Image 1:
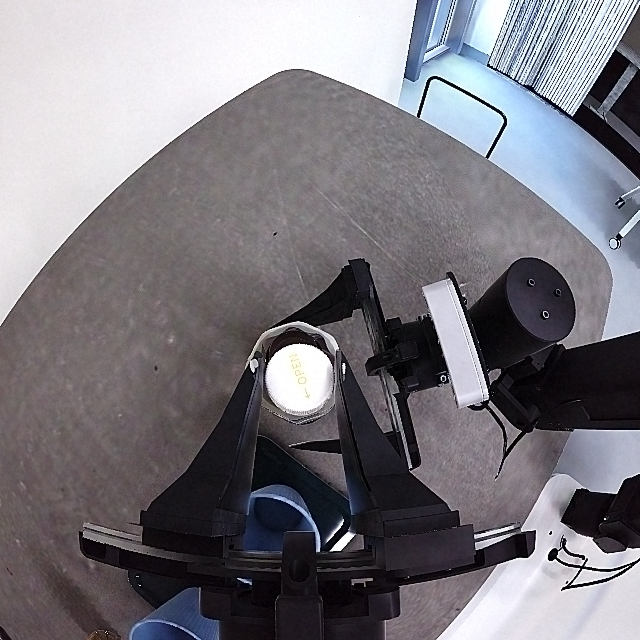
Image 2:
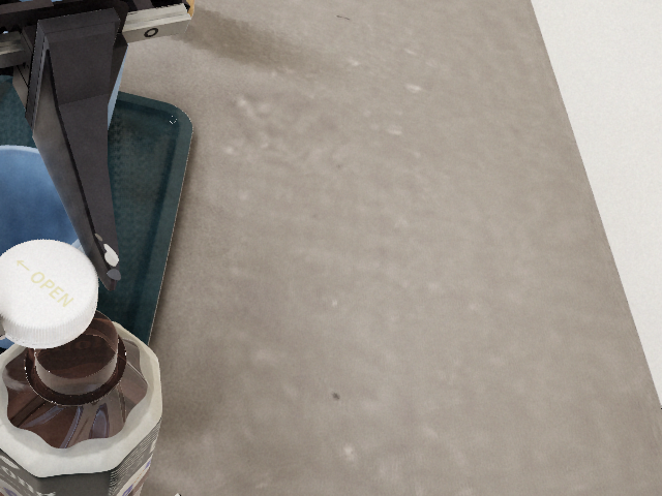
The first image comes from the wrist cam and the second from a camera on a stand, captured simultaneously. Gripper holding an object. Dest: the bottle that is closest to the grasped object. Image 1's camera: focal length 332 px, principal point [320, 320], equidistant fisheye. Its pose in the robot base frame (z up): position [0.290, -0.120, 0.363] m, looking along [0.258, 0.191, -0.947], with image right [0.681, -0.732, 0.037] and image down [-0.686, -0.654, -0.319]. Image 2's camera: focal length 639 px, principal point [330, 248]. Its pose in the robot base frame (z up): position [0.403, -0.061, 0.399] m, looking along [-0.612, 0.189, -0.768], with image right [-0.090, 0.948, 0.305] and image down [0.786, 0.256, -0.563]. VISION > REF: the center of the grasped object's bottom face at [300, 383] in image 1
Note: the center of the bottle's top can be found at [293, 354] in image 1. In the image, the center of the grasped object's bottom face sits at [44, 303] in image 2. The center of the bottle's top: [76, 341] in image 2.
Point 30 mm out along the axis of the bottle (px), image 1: [290, 337]
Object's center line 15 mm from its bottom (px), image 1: [299, 376]
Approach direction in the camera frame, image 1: [-0.04, 0.32, 0.95]
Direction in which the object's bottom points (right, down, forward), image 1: [-0.04, 0.39, 0.92]
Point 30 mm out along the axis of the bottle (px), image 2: [76, 291]
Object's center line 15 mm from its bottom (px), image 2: [44, 281]
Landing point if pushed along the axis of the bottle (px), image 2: [45, 308]
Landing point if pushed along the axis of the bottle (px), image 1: [300, 384]
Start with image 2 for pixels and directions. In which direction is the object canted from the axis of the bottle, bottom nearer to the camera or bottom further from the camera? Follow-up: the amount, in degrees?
Further, 4°
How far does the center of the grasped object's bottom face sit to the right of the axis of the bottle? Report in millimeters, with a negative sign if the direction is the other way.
-8.7
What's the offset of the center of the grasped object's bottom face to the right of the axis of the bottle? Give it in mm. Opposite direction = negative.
-8.7
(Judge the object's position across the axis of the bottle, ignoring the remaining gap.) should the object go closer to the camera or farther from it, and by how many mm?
closer to the camera, 12.4 mm
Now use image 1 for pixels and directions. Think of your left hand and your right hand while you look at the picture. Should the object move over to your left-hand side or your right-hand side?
It should move over to the left-hand side.
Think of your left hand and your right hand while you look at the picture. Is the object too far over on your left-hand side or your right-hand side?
It's too far over on the right-hand side.
